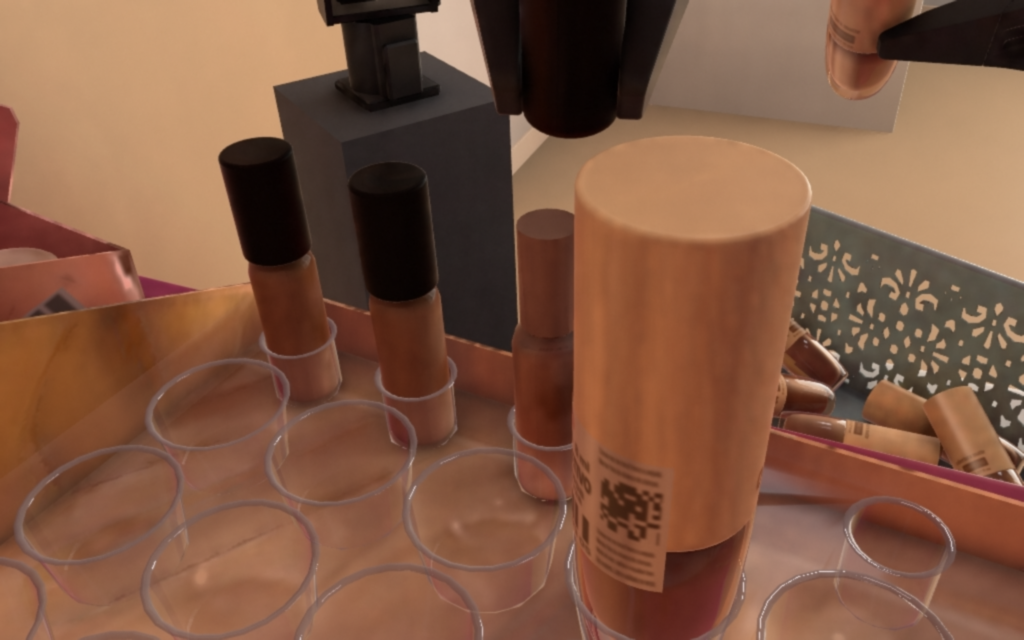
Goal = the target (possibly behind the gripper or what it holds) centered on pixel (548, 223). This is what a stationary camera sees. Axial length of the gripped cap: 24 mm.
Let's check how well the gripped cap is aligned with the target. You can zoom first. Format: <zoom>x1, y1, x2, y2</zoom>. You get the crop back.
<zoom>360, 0, 820, 460</zoom>
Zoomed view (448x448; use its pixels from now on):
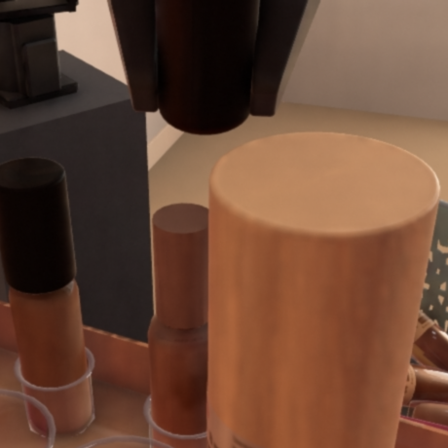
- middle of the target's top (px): (183, 217)
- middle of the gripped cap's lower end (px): (204, 107)
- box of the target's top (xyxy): [152, 203, 214, 233]
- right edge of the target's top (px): (214, 217)
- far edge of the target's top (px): (183, 202)
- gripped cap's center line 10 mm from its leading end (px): (206, 51)
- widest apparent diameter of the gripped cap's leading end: 93 px
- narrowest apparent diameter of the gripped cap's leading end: 57 px
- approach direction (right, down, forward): [0.04, 0.82, 0.58]
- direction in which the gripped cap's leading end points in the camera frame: [0.03, 0.64, 0.77]
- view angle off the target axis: 61°
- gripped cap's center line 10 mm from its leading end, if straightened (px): (205, 44)
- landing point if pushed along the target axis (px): (204, 229)
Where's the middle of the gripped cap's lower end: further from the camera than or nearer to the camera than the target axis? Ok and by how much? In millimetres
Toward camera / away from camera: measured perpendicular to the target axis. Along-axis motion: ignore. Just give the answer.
4 mm nearer
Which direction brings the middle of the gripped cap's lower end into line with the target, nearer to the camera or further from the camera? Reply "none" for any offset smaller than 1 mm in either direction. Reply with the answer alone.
further
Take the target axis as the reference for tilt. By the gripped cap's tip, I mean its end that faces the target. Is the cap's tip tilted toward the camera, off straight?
No.
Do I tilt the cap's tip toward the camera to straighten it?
Yes.
